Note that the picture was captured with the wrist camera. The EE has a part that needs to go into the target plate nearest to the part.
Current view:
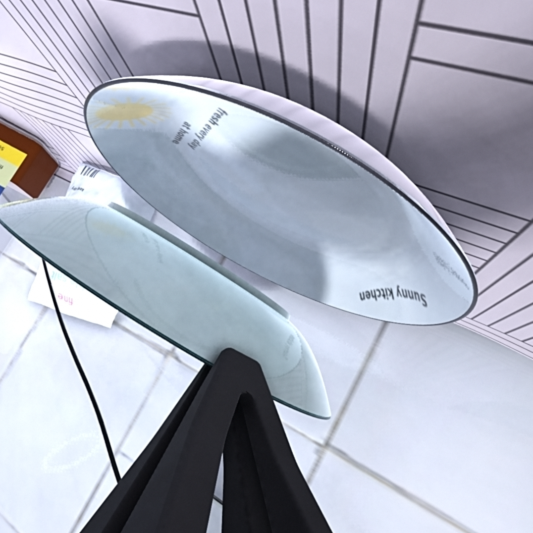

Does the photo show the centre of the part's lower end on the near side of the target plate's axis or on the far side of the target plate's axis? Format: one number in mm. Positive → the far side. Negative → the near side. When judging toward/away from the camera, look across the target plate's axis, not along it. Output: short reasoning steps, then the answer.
Leading end at (200, 261), target plate at (259, 231)
Gap along the axis ≈ 24.3 mm
Pushed straight in, it lands at (221, 223)
Its miss has a component of 11.5 px to the far side
Scale that way ≈ 0.53 px/mm
Offset = 11.5 / 0.53 = 21.7 mm
Final answer: 21.7

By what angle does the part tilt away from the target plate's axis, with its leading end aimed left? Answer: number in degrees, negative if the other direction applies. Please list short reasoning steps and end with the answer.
Leading end at (200, 261)
30 mm back along its center line: (172, 306)
If it were straight, that would be at (174, 308)
The difference has a component of 2.7 px left
At about 1.82 px/mm, that's 2.7 / 1.82 = 1.5 mm
Its tail end leans asin(1.5 / 30) = 3° that way, so its leading end points right
Final answer: -3

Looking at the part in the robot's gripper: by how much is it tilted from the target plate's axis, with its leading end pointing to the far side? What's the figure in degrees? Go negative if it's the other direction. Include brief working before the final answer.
If it were straight, the part would be seen about 81° from end-on
It's seen about 87° from end-on
Its tail end leans 87 - 81 = 6° to the far side, so its leading end points to the near side
Final answer: -6
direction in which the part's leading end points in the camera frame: [0.53, -0.85, 0.02]
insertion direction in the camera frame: [0.48, -0.87, 0.13]
